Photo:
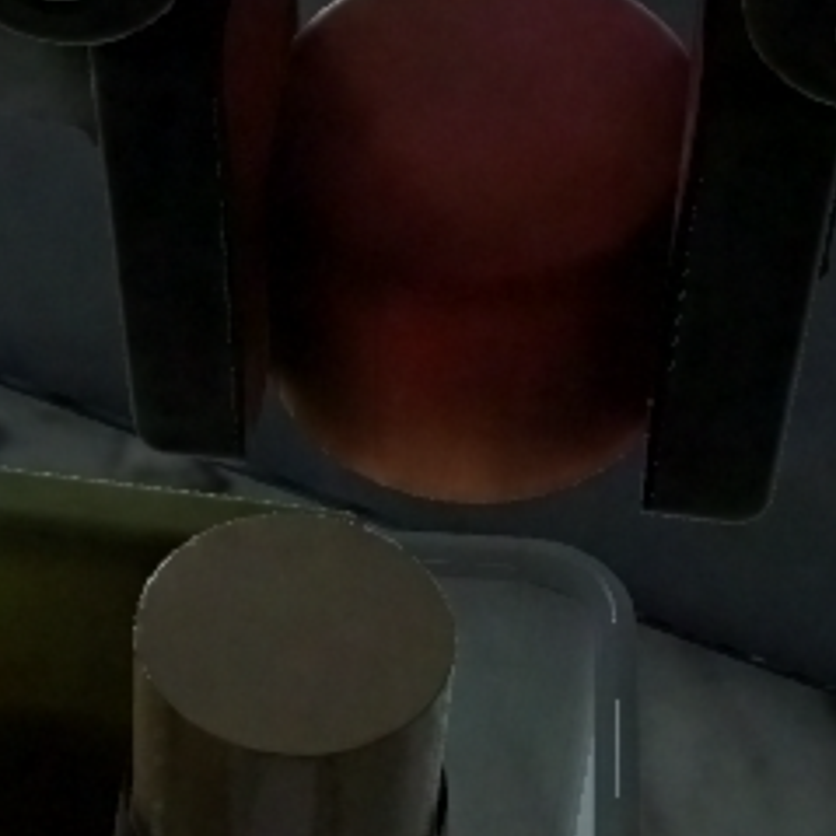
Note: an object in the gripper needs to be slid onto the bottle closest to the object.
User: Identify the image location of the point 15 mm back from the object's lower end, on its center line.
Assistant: [486, 169]
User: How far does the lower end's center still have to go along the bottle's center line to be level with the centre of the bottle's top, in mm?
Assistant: 28 mm
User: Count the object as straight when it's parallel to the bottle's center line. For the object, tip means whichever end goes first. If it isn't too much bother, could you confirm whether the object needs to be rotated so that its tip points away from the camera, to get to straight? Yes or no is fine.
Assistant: No
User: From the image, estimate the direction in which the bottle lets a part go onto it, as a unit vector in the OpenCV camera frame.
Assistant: [0.06, 0.68, 0.73]
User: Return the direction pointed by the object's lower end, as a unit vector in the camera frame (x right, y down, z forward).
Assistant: [0.11, 0.57, 0.82]
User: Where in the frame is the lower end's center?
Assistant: [473, 330]
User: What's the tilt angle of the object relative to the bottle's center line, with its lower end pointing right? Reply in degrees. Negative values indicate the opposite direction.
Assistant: +1
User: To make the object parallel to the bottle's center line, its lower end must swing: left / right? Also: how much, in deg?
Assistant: left, 1°
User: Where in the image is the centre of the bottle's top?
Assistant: [294, 628]
